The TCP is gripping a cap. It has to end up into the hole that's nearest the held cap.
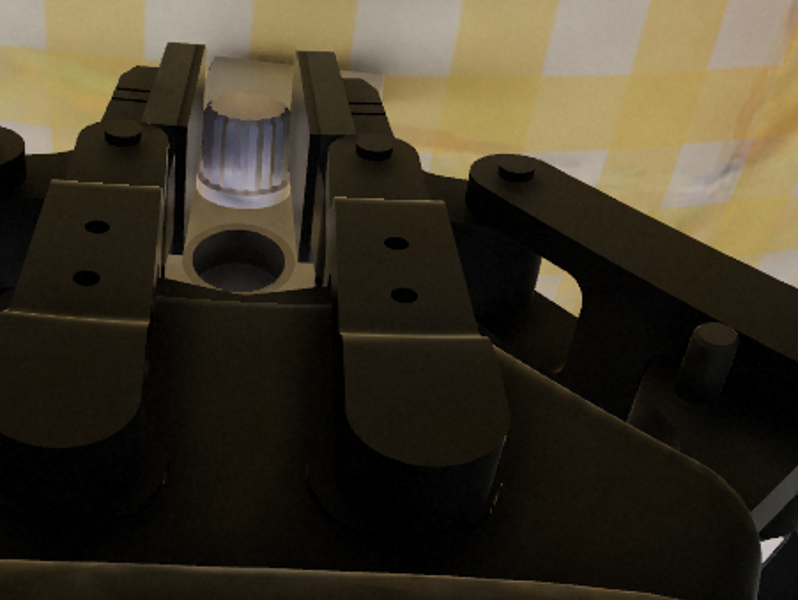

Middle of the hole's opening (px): (238, 259)
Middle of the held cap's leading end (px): (243, 187)
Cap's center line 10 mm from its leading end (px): (246, 138)
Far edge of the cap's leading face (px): (244, 167)
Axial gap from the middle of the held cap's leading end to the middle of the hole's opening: 19 mm
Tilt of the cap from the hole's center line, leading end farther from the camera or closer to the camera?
Closer
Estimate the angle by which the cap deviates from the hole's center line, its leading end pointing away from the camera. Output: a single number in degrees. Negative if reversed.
-13.3
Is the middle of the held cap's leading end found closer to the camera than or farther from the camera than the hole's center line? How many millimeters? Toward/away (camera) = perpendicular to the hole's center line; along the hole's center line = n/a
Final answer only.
0 mm
